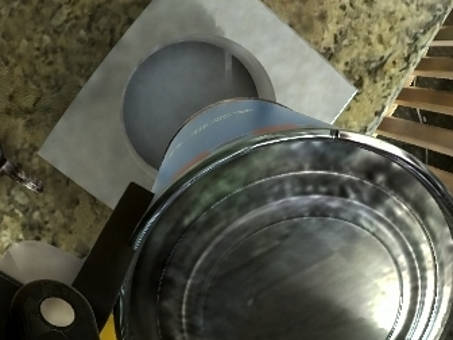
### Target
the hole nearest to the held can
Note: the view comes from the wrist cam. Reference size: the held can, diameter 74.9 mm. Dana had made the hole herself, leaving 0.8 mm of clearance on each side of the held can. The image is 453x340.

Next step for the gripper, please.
Tilt the held can's tail end 7° right, pivoting on its leading end. Shift the held can 15.4 mm left and 29.6 mm up in the image. Then push it straight in.
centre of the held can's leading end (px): [246, 185]
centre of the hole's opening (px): [199, 113]
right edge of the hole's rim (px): [277, 111]
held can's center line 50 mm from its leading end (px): [263, 223]
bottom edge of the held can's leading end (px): [247, 266]
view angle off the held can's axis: 15°
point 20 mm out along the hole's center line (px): [205, 115]
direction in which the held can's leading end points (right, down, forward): [-0.19, -0.21, 0.96]

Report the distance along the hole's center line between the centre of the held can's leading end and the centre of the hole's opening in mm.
Hard to tell when looking along the axis: probably 19 to 41 mm. A side view would help.
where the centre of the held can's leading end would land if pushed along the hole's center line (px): [232, 172]
